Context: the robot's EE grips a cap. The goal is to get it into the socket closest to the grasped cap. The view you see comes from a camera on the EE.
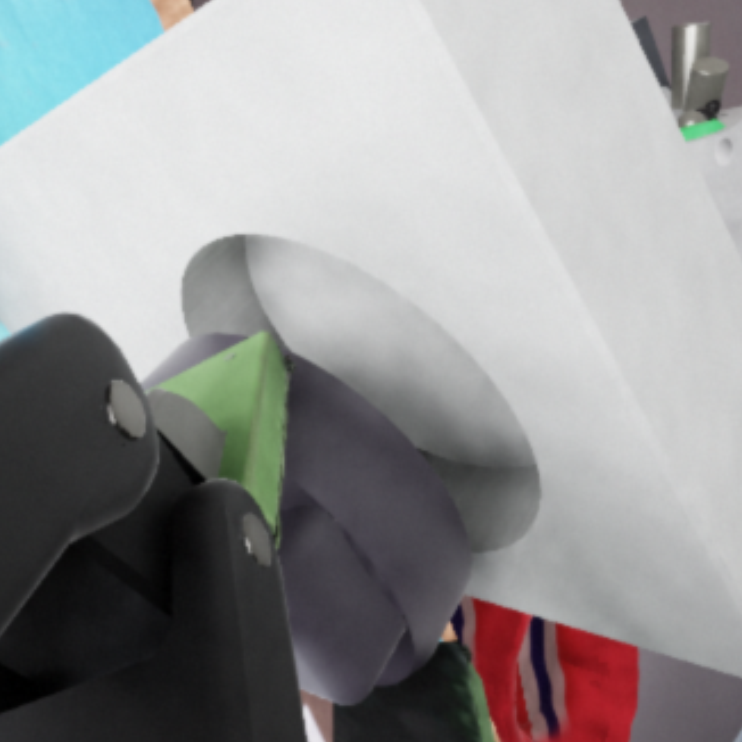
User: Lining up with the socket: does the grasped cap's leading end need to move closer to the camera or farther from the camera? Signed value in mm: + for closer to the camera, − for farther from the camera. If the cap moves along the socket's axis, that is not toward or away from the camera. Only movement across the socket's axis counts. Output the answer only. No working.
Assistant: 22
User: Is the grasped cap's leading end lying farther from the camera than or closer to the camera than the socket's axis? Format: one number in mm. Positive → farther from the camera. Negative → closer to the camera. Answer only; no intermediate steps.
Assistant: 22
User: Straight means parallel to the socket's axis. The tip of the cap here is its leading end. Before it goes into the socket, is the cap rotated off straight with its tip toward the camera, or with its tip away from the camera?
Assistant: It's rotated with its tip away from the camera.
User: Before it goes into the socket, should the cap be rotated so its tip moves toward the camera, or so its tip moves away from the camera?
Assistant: It should be rotated so its tip moves toward the camera.
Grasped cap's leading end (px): (303, 473)
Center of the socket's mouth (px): (336, 401)
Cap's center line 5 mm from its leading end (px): (286, 495)
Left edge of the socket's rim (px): (182, 276)
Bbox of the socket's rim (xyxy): [181, 233, 541, 552]
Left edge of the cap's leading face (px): (169, 360)
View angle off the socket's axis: 61 degrees
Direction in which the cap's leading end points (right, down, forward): [0.60, -0.53, 0.60]
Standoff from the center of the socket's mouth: 3 mm
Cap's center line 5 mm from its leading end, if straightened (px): (286, 495)
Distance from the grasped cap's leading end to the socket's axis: 22 mm
